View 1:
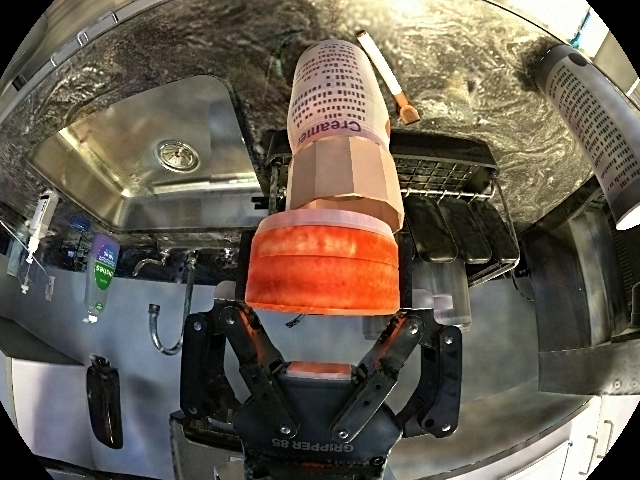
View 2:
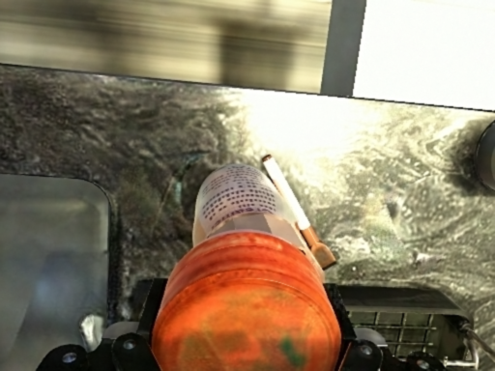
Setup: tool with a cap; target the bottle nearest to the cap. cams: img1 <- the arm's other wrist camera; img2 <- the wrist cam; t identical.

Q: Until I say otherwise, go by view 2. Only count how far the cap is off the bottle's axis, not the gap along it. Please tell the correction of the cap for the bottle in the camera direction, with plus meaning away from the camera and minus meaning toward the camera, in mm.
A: +10 mm

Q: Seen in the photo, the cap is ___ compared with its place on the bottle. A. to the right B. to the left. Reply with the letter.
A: B

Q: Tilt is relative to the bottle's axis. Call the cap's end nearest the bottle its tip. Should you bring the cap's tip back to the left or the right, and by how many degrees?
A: The left, 5°

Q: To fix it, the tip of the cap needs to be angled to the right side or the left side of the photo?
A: It needs to be angled to the left side.

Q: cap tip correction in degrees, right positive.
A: -5

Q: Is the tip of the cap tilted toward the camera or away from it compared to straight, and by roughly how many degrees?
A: Toward the camera, 7°

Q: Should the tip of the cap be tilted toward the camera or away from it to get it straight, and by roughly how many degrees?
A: Away from the camera, 7°

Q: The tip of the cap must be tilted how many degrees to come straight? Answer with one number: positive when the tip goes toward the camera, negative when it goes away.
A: -7°
